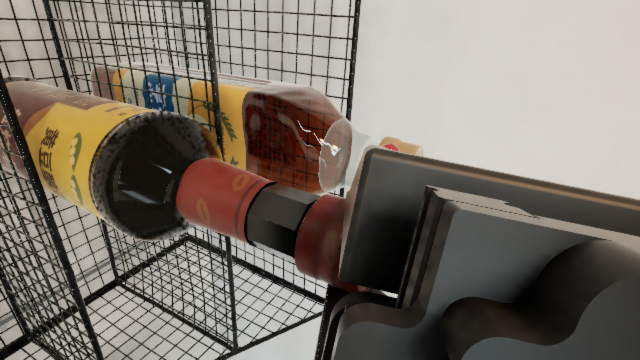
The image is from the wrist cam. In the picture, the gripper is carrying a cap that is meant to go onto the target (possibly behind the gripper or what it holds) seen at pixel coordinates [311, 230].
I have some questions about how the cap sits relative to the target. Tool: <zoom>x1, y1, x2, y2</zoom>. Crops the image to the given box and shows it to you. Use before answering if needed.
<zoom>260, 170, 370, 280</zoom>
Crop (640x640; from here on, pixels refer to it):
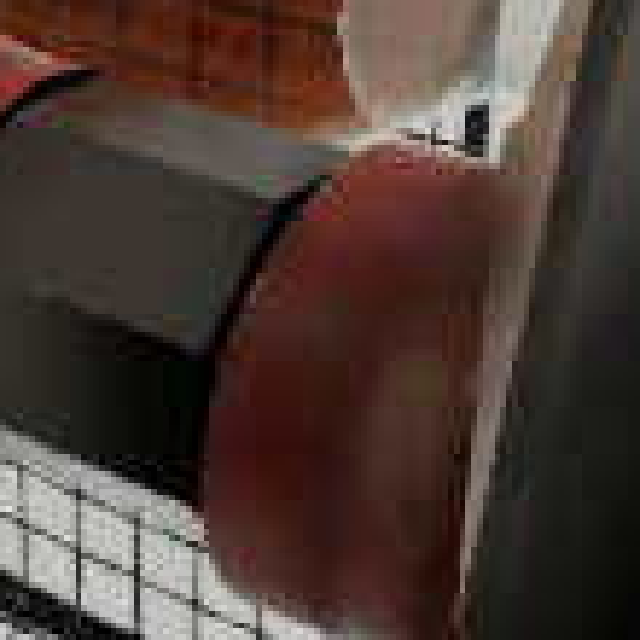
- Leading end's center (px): (320, 363)
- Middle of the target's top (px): (302, 354)
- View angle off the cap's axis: 66 deg
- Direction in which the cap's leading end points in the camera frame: [-0.86, -0.24, 0.44]

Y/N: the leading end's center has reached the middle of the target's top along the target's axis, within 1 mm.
Yes
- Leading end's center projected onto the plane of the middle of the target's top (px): (315, 361)

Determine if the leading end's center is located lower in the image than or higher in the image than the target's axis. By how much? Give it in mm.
0.1 mm lower

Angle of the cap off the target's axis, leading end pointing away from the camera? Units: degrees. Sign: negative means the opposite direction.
+1

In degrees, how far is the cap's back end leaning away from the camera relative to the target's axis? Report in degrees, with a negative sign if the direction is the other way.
-1
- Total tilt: 1 deg
